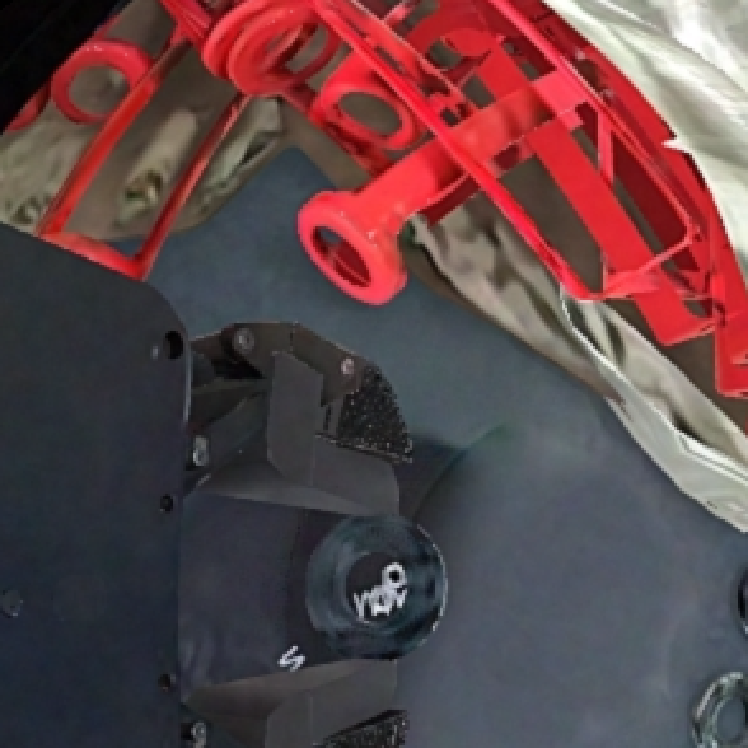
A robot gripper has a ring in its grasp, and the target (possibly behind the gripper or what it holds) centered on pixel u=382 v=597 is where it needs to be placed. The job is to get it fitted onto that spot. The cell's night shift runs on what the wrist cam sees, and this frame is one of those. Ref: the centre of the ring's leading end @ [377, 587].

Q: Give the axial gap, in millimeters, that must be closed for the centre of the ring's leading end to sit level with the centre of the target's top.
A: Hard to tell when looking along the axis: probably 22 to 45 mm. A look from the side would settle it.
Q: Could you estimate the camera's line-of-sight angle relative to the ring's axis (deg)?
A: 19
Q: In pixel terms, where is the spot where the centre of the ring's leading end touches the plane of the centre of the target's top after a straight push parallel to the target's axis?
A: [368, 595]
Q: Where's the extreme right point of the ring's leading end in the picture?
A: [447, 590]
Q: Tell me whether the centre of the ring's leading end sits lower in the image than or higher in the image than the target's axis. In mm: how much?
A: 0.5 mm higher
